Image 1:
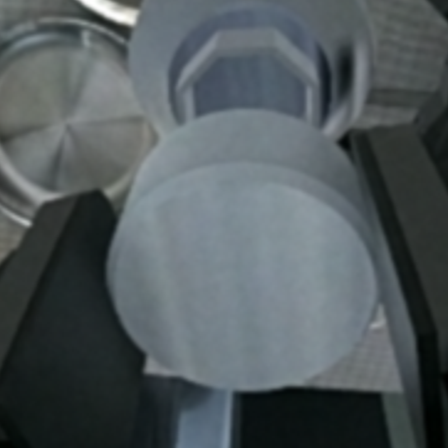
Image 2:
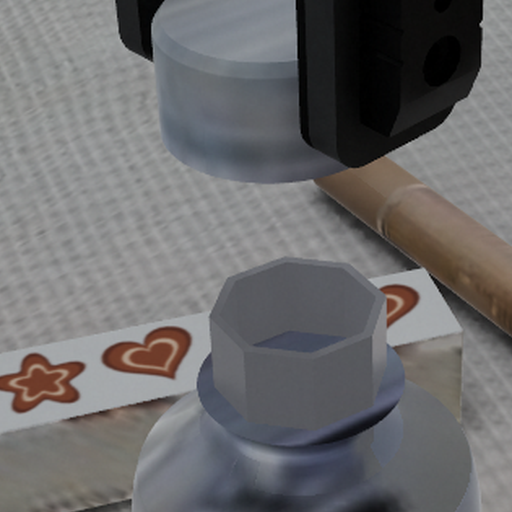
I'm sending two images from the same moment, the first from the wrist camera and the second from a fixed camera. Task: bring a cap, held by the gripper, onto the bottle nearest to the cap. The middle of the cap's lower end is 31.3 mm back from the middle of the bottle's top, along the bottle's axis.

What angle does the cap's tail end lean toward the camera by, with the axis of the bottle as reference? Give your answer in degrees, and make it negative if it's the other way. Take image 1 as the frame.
1
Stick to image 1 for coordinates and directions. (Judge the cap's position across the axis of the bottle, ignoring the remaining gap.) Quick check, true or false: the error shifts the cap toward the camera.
False
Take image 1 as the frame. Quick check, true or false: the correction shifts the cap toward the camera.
True
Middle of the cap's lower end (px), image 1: (247, 221)
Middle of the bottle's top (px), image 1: (249, 115)
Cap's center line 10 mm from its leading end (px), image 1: (245, 263)
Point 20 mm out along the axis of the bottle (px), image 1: (247, 167)
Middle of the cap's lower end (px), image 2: (276, 123)
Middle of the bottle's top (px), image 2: (298, 305)
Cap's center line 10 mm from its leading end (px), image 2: (273, 56)
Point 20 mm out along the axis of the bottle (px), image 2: (293, 189)
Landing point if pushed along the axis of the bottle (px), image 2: (284, 311)
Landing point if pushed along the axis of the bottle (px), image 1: (249, 128)
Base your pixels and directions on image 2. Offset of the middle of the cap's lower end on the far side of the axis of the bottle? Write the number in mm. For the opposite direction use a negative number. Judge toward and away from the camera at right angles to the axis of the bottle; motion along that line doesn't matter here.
-1.2
